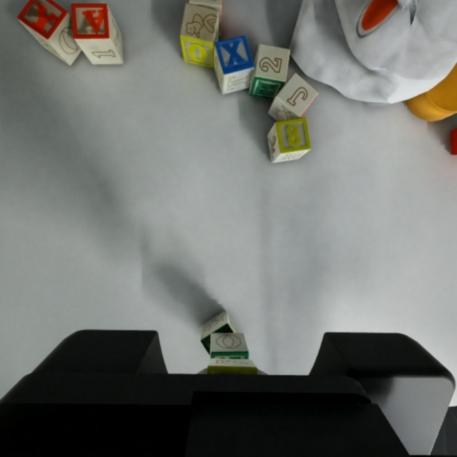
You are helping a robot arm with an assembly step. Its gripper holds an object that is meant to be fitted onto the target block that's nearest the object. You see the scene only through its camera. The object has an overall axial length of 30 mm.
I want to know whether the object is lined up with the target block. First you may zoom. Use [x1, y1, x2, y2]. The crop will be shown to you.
[150, 310, 270, 430]
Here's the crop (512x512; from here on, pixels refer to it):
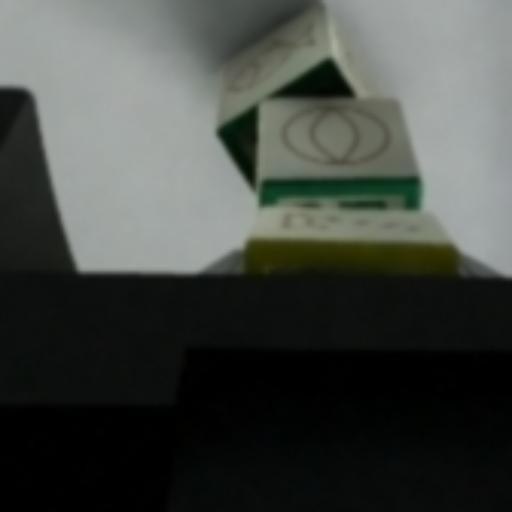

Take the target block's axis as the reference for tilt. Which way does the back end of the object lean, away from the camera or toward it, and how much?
Toward the camera, 25 degrees.

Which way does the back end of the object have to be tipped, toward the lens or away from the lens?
Away from the lens

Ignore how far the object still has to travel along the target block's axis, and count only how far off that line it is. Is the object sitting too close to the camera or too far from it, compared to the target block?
Too close
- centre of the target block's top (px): [339, 260]
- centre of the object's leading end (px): [345, 315]
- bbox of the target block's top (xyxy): [253, 177, 425, 344]
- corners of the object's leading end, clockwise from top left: [258, 204], [436, 210], [439, 436], [245, 429]
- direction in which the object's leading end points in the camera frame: [-0.01, 0.40, 0.91]
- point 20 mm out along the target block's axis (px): [349, 346]
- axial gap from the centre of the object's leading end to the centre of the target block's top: 18.7 mm
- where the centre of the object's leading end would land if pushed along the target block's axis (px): [336, 238]
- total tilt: 25 degrees
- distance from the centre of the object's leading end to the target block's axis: 4.2 mm
